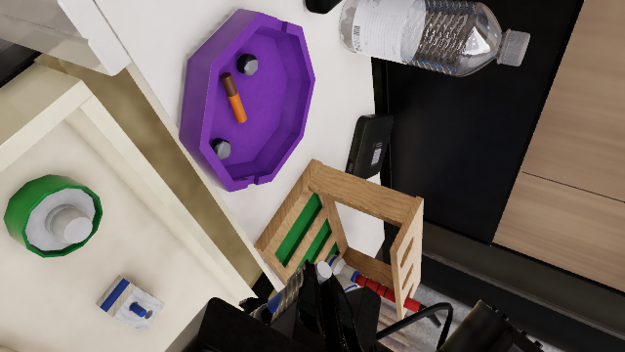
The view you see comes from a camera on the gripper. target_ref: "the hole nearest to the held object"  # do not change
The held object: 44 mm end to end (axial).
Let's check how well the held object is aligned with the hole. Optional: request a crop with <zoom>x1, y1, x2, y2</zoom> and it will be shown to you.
<zoom>210, 252, 310, 352</zoom>
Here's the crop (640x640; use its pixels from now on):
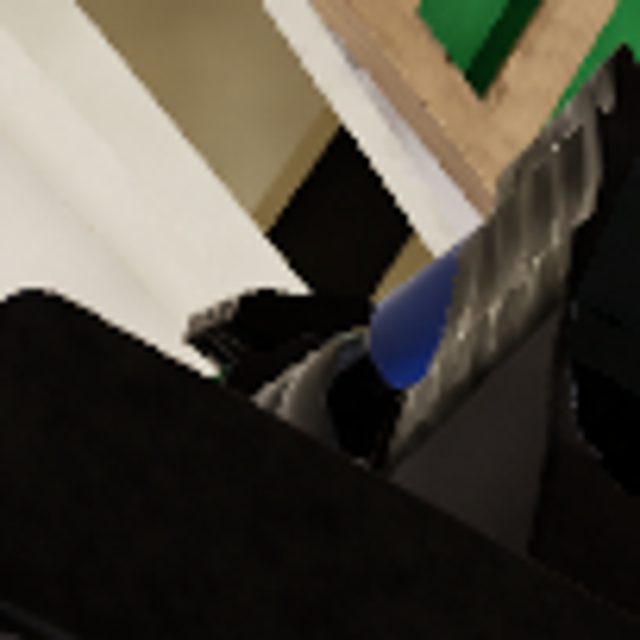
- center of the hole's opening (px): [386, 404]
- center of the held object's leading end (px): [407, 347]
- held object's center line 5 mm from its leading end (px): [440, 323]
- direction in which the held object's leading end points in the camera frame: [-0.60, 0.58, 0.56]
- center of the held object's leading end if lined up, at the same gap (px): [431, 374]
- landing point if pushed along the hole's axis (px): [363, 378]

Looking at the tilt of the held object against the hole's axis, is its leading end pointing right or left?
left

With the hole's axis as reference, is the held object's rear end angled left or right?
right

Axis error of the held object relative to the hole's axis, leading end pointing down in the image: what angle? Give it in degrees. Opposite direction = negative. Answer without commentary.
9

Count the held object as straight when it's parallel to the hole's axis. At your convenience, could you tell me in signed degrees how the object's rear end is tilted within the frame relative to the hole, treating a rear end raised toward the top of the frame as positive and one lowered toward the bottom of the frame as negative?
+9°

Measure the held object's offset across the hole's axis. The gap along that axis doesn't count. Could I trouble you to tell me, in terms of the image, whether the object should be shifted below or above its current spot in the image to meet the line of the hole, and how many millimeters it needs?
Below, 1.9 mm

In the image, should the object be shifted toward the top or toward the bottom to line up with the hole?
Toward the bottom
